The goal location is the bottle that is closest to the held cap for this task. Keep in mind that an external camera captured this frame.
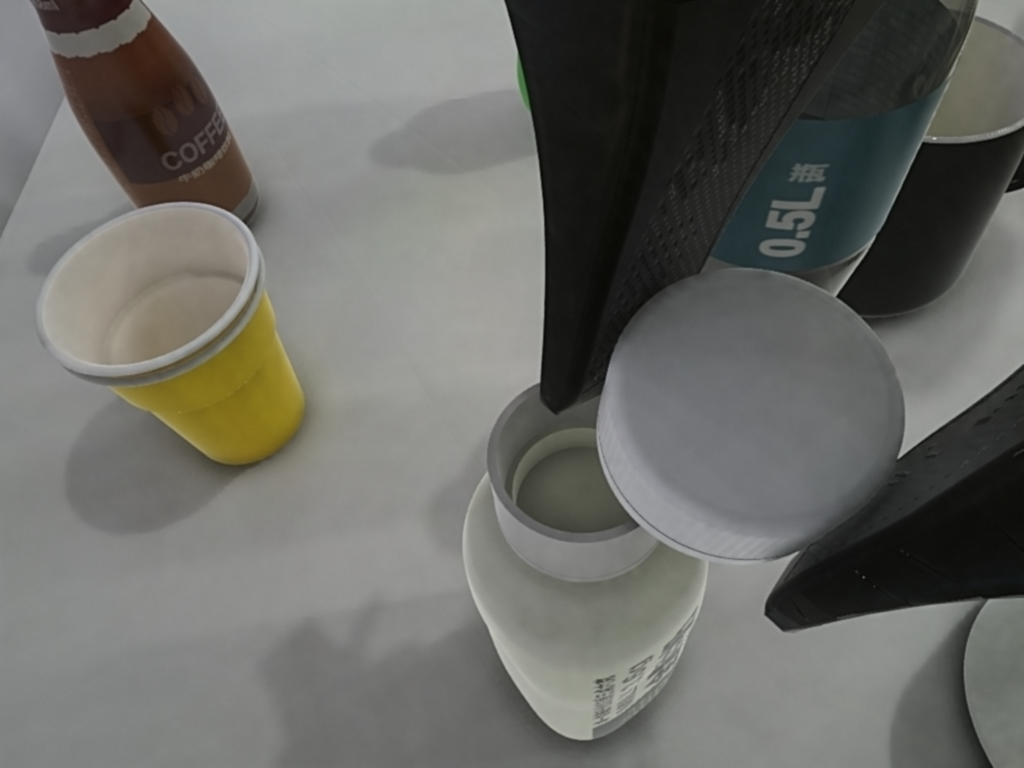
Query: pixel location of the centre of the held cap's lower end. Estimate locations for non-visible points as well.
(725, 434)
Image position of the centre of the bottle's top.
(581, 452)
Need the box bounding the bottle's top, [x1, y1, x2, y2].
[486, 373, 678, 542]
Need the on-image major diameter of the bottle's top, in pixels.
192 px
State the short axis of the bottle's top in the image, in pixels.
169 px
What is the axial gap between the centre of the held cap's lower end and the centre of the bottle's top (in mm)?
14.5 mm
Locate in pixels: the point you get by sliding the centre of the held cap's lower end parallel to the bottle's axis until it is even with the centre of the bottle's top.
(711, 476)
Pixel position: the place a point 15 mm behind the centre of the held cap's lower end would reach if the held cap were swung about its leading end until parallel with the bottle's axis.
(742, 380)
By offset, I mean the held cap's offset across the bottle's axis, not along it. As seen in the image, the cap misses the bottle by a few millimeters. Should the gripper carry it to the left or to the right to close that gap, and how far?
To the left, 22.4 mm
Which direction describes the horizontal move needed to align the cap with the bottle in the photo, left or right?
Left
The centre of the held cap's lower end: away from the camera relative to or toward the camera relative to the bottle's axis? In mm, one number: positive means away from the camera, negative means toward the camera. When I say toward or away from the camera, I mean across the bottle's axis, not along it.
-0.8
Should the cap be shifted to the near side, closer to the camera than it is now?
No
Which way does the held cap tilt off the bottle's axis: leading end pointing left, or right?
Left
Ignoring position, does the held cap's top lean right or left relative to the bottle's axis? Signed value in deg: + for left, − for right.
-5
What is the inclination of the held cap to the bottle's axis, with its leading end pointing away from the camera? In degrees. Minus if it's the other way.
9
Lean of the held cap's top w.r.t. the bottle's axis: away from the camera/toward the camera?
Toward
